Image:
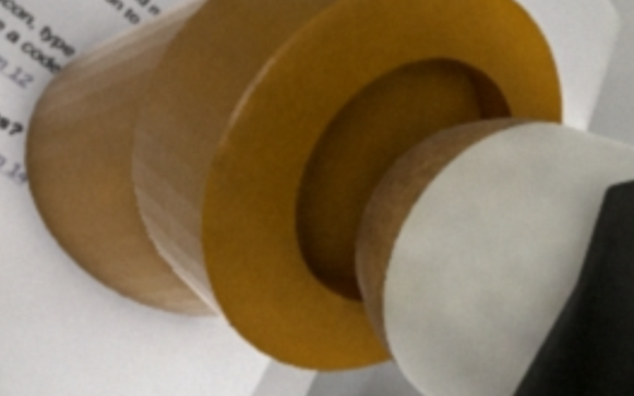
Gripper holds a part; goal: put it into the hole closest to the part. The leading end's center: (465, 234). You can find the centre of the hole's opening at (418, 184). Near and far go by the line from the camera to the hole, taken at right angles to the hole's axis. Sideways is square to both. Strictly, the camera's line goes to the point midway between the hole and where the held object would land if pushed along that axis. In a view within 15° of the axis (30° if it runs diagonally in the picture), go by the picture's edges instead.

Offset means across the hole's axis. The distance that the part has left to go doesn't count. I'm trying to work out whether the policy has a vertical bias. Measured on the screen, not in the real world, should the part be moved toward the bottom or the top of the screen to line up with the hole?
Top

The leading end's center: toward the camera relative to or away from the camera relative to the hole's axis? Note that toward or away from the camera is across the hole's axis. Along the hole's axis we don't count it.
away

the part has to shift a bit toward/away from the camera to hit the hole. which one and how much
toward, 10.5 mm

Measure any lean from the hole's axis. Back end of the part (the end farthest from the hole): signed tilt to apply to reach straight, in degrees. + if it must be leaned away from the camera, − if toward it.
12°

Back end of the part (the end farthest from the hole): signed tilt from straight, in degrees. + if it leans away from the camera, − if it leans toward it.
-12°
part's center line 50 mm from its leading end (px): (561, 293)
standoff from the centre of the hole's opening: 19.1 mm
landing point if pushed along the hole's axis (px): (427, 211)
